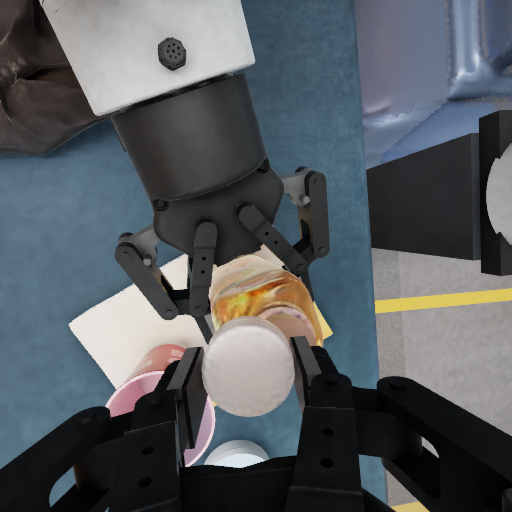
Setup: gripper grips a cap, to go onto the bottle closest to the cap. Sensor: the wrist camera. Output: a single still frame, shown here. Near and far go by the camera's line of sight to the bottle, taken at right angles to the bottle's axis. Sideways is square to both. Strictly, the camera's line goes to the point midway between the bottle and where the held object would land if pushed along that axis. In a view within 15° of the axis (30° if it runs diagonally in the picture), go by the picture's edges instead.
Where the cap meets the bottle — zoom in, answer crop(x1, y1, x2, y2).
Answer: crop(150, 220, 380, 450)
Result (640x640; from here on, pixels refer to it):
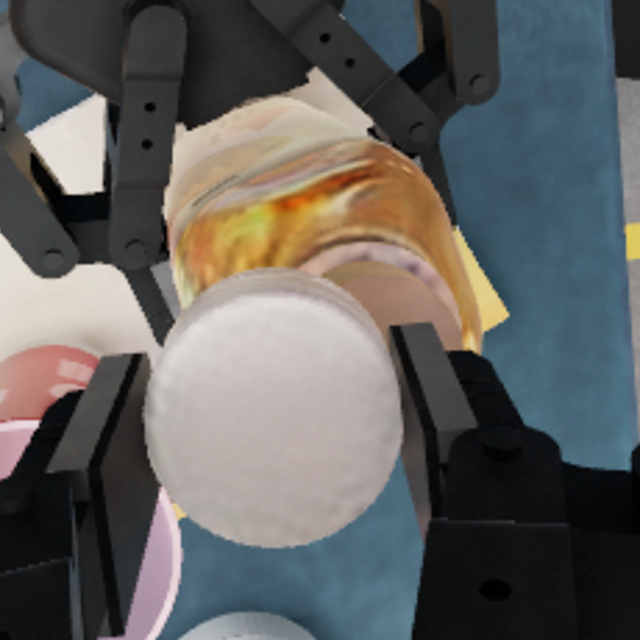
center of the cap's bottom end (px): (275, 382)
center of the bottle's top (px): (377, 366)
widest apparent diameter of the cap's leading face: 235 px
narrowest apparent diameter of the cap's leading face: 229 px
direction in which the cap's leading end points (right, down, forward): [-0.01, -0.06, 1.00]
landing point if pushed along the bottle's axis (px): (270, 370)
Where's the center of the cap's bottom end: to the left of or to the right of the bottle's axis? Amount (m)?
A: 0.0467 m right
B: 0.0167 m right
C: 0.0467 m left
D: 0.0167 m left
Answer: D
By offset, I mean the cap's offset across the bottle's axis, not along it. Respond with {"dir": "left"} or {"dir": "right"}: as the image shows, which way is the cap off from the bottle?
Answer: {"dir": "left"}
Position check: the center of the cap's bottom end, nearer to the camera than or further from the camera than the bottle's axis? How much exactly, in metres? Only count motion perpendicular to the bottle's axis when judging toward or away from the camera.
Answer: 0.0086 m nearer
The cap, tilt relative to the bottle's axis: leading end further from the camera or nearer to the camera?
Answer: further
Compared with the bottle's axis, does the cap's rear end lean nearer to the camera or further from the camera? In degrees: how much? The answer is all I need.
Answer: 5 degrees nearer
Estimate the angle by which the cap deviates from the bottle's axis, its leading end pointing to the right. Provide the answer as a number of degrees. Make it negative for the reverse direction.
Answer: 7
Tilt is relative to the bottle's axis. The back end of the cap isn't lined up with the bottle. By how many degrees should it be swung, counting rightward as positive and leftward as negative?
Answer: +7°
